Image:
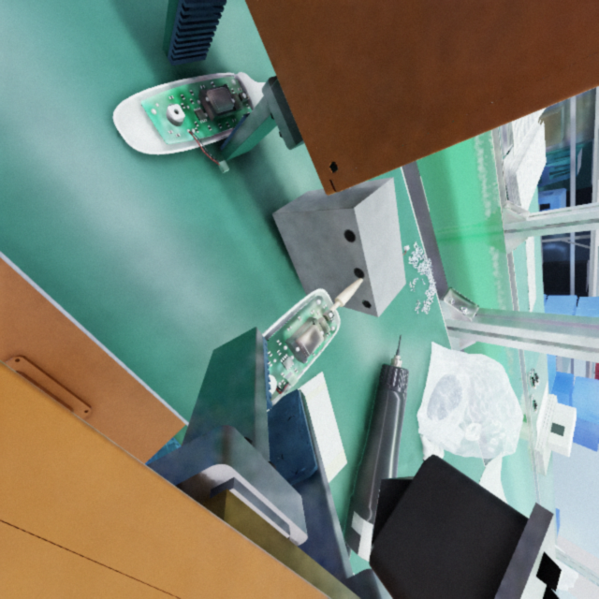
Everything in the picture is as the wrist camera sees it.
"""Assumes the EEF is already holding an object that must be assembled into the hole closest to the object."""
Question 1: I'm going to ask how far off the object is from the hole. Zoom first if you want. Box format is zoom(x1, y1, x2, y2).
zoom(290, 220, 390, 320)
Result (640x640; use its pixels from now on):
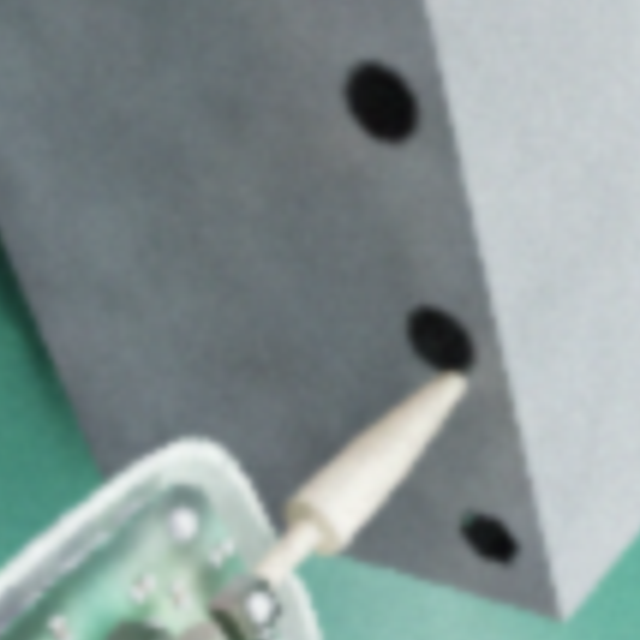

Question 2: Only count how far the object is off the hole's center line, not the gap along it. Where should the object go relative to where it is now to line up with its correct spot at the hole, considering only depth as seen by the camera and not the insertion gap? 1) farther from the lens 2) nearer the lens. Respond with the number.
2

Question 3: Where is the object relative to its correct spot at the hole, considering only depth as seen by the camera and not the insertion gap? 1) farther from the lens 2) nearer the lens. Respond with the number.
1

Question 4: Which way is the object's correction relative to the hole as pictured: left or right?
Left

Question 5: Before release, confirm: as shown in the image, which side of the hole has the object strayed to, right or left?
Right

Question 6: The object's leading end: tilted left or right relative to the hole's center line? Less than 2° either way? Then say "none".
none
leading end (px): (452,381)
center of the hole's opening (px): (440,341)
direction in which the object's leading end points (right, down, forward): [0.66, -0.61, 0.44]
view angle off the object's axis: 50°
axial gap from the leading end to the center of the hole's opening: 1.5 mm
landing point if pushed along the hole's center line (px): (460,373)
